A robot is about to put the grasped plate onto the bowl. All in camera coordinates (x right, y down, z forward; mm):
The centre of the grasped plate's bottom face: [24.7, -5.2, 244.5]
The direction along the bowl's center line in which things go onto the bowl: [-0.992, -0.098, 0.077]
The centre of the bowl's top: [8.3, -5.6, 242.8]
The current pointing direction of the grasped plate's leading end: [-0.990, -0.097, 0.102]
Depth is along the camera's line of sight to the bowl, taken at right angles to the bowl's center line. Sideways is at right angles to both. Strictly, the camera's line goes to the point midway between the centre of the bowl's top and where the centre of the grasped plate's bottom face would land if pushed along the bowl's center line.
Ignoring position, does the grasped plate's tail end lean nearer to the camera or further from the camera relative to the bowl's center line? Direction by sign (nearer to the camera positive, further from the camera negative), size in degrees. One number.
1

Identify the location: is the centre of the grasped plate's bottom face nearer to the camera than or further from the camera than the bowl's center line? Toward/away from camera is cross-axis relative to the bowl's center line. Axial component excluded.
further

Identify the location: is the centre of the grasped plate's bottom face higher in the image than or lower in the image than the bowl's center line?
higher
